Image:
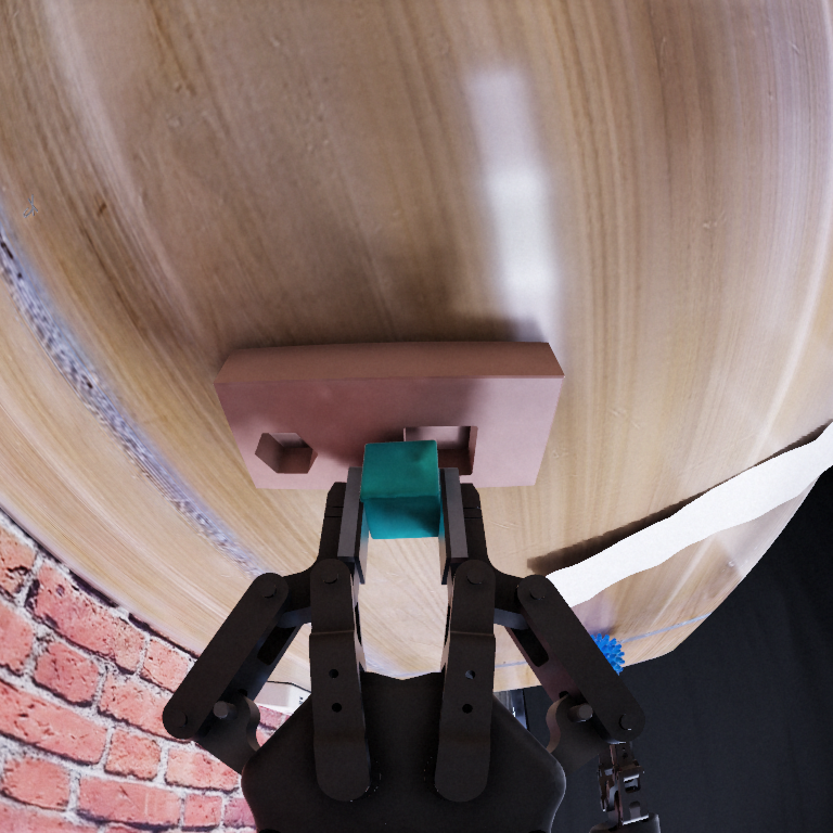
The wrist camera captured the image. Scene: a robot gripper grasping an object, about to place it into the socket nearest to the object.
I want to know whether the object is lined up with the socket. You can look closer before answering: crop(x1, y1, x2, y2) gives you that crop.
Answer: crop(300, 320, 550, 570)
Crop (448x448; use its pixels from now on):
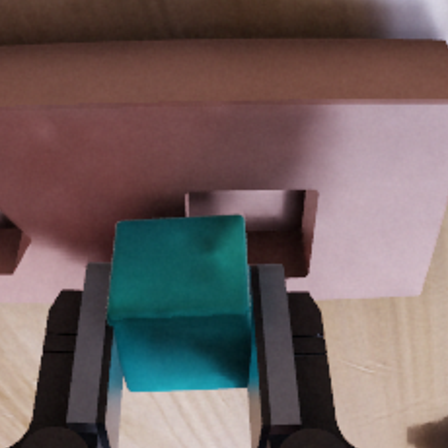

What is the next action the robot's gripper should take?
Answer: Roll the object 3.5° clockwise, as seen from its back end. Move the object 14 mm right and 2 mm to the near side. Then slide it straight in.

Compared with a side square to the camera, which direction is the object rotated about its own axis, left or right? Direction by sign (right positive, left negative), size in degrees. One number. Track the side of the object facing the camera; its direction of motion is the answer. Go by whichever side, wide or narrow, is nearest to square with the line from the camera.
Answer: -6.1

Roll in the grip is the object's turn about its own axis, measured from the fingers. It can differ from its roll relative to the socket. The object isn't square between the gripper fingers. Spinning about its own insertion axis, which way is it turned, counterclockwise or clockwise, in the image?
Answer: counterclockwise
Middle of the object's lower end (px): (185, 258)
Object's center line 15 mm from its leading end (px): (184, 313)
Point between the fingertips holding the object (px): (185, 315)
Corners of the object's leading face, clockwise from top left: (115, 217), (244, 210), (248, 294), (133, 300)
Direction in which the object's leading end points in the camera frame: [-0.01, -0.66, 0.75]
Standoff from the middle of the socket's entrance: 4 mm
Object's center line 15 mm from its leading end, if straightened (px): (184, 313)
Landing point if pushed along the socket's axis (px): (185, 244)
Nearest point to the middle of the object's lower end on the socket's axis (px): (251, 251)
